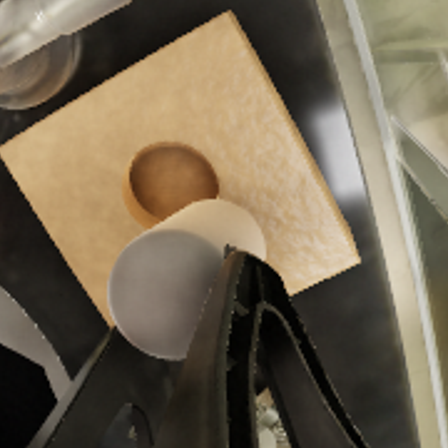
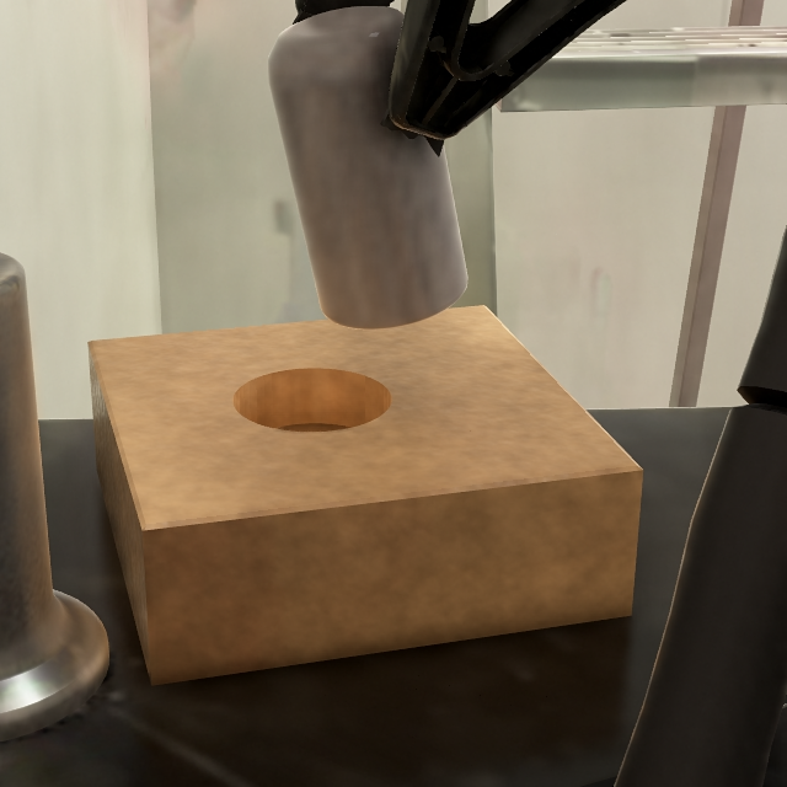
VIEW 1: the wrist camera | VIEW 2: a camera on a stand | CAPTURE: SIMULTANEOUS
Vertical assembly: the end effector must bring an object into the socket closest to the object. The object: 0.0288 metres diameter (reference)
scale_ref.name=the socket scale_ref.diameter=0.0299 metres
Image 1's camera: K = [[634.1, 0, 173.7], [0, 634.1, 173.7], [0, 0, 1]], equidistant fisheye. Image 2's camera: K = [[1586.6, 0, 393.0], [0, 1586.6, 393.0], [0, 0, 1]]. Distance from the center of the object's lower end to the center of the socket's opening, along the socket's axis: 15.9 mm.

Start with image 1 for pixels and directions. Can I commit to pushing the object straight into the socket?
Not yet. Swing the object's rear end 9.6 deg right and 7.5 deg farther from the camera, pivoting on its leading end. Move the object 18.2 mm left and 7.0 mm closer to the camera. Then push it straight in.
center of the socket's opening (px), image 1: (169, 189)
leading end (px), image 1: (215, 248)
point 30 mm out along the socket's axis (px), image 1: (152, 223)
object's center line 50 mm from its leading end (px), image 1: (169, 298)
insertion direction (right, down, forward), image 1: [0.14, -0.27, 0.95]
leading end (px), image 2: (395, 298)
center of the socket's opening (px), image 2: (312, 398)
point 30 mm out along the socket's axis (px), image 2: (310, 247)
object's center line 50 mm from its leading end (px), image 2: (343, 45)
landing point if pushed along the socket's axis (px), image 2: (394, 374)
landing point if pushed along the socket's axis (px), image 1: (219, 229)
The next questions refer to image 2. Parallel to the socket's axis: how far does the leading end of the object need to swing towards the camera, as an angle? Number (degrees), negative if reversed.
4.2
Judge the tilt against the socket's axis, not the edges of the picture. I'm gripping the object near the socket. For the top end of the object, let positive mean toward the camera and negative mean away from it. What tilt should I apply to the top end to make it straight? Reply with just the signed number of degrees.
-4.2
